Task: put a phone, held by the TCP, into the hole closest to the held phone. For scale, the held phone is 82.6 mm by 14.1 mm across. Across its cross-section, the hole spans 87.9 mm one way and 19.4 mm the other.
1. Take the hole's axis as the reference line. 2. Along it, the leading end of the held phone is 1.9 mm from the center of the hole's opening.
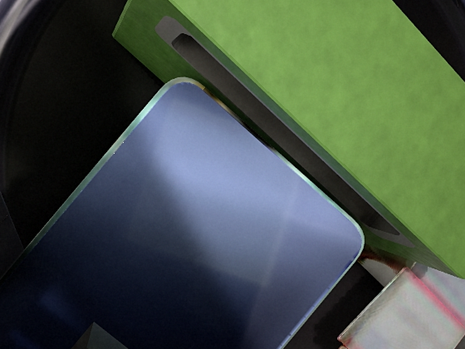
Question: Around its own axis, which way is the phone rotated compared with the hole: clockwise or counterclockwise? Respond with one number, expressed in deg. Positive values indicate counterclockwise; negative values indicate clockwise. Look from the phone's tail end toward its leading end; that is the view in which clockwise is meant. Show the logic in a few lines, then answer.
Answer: Across its leading end, its midline runs from (188, 76) to (359, 228)
Matched to the hole, that would run from (191, 73) to (351, 226)
So it's rolled about 8° counterclockwise
=> 8

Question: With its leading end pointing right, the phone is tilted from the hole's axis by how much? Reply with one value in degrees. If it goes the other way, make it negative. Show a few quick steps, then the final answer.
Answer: Leading end at (276, 154)
50 mm back along its center line: (176, 274)
If it were straight, that would be at (178, 276)
The difference has a component of 3.4 px left
At about 3.14 px/mm, that's 3.4 / 3.14 = 1.1 mm
Its tail end leans asin(1.1 / 50) = 1° that way, so its leading end points right
=> 1

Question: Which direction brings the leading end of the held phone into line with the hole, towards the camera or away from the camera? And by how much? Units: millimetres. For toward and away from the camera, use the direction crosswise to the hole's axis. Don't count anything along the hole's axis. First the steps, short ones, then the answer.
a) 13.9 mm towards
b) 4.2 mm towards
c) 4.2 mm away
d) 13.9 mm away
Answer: Leading end at (276, 154), hole at (288, 142)
Gap along the axis ≈ 1.9 mm
Pushed straight in, it lands at (279, 150)
Its miss has a component of 11.5 px away from the camera
Scale that way ≈ 0.83 px/mm
Offset = 11.5 / 0.83 = 13.9 mm
=> a

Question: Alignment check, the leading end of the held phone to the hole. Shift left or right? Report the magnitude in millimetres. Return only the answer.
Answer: 0.5 mm right

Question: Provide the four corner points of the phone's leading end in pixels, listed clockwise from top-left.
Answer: (191, 72), (368, 230), (350, 226), (186, 80)

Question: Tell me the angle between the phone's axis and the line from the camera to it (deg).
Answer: 77

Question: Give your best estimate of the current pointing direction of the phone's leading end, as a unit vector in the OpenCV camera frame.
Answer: [0.64, -0.77, 0.02]

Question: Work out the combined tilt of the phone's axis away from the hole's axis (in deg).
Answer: 1
